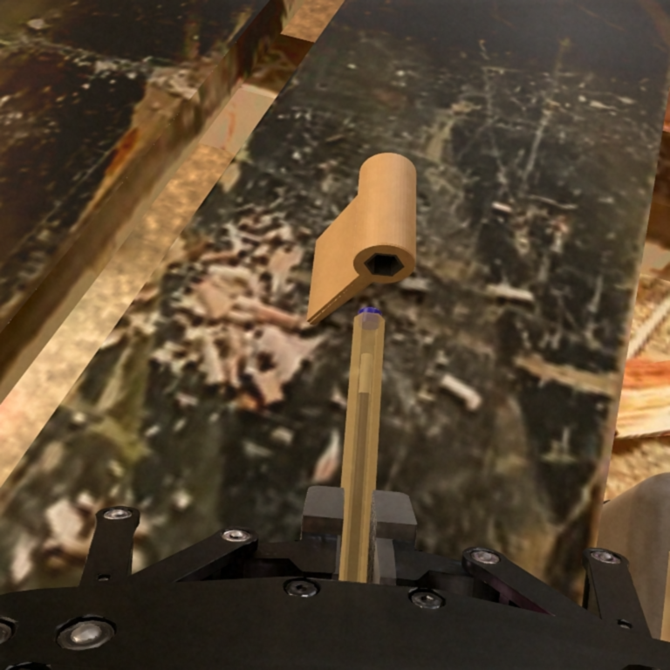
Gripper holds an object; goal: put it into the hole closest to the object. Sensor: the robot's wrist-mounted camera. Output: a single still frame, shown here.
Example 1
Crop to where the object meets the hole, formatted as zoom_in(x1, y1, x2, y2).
zoom_in(220, 180, 500, 460)
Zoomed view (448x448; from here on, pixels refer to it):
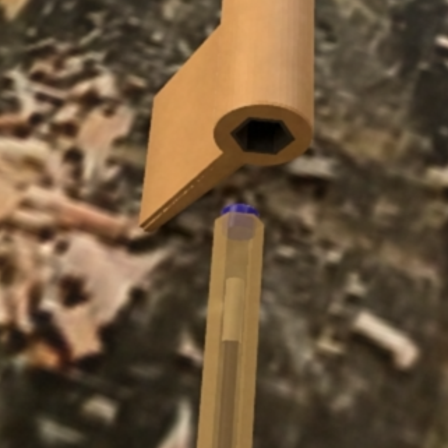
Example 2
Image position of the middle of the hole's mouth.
(262, 136)
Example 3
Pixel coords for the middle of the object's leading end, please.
(240, 210)
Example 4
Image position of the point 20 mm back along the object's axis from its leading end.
(232, 329)
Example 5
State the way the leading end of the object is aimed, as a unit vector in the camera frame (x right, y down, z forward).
[0.09, -0.91, 0.41]
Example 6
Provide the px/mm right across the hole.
5.8
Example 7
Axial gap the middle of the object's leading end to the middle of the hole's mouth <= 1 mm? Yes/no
no
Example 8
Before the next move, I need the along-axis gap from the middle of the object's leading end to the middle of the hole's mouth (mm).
18.5
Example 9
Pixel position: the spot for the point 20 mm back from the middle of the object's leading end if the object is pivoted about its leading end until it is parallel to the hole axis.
(234, 324)
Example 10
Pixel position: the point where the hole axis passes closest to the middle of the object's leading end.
(258, 226)
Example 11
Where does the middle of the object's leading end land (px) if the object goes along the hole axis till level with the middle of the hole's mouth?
(245, 119)
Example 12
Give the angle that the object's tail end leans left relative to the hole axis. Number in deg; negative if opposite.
1
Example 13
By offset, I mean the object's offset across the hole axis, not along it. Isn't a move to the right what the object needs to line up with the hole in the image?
Yes
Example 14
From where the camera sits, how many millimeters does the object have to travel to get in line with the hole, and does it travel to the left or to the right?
3.1 mm, to the right
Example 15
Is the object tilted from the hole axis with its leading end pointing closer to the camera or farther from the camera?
closer
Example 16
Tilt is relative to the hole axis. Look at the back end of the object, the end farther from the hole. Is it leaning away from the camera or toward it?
Away
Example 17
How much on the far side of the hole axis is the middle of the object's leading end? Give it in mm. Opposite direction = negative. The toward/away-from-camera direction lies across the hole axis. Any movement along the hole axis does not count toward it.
-4.4
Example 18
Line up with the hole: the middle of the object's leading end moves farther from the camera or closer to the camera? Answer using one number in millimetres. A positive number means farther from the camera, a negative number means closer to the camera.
4.4
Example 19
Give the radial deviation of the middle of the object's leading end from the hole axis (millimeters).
5.4
